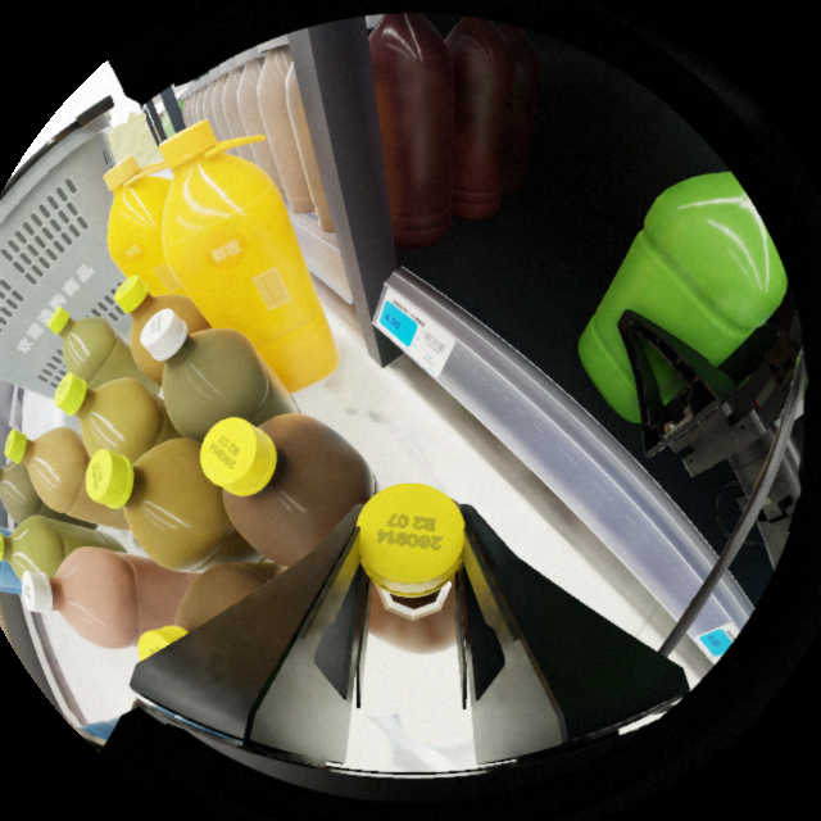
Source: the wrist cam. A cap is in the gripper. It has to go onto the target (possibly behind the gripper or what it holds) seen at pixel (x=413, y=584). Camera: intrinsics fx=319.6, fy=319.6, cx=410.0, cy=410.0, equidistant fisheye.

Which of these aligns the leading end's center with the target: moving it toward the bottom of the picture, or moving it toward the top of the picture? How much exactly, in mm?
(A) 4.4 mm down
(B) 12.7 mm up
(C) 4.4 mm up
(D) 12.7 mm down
D
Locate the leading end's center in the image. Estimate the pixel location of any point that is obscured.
[411, 547]
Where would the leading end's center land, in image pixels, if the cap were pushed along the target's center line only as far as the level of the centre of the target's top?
[412, 548]
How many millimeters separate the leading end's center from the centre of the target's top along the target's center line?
Unclear from nearly end-on: about 0 to 12 mm. A side view would help.
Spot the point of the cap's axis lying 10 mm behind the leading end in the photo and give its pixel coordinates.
[410, 537]
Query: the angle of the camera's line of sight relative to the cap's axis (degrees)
17°
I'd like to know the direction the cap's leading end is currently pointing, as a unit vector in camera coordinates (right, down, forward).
[0.01, 0.66, 0.75]
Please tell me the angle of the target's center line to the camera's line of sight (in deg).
7°
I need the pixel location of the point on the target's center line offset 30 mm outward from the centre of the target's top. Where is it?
[407, 597]
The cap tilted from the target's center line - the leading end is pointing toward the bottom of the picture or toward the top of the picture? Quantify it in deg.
Down, 16°
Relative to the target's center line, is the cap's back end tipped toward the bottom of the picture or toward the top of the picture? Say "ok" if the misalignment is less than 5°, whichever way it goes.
Up
